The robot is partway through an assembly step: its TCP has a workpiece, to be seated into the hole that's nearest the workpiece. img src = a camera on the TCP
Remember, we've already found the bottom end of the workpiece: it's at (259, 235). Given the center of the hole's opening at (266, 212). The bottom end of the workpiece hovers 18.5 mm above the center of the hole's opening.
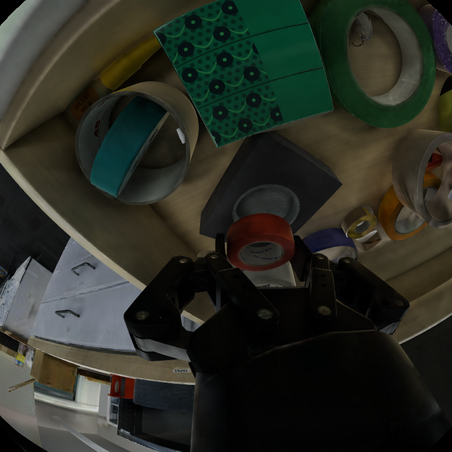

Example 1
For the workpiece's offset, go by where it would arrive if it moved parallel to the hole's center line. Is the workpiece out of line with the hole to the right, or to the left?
left
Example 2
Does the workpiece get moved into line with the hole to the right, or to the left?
right
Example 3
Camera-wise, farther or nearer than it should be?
Farther
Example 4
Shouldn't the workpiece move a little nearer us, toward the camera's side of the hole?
Yes
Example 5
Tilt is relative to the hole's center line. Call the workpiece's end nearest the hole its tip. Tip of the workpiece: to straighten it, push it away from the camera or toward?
Away
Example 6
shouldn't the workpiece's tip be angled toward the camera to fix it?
no
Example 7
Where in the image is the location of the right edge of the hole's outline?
(297, 206)
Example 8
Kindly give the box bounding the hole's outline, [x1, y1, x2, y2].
[235, 186, 297, 233]
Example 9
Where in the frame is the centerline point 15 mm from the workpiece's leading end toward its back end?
(260, 250)
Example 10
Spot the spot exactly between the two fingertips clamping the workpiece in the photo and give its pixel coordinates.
(258, 243)
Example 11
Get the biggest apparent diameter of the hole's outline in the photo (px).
62 px
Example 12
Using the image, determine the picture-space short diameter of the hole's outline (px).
46 px
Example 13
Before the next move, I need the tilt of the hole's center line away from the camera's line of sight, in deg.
43°
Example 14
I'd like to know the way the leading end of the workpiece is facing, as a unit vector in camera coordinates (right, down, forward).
[0.02, -0.76, 0.66]
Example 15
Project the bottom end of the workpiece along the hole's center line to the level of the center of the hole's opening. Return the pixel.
(256, 220)
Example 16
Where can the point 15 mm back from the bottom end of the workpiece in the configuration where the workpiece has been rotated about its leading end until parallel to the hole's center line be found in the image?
(261, 249)
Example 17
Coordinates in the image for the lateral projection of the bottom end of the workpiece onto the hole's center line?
(270, 228)
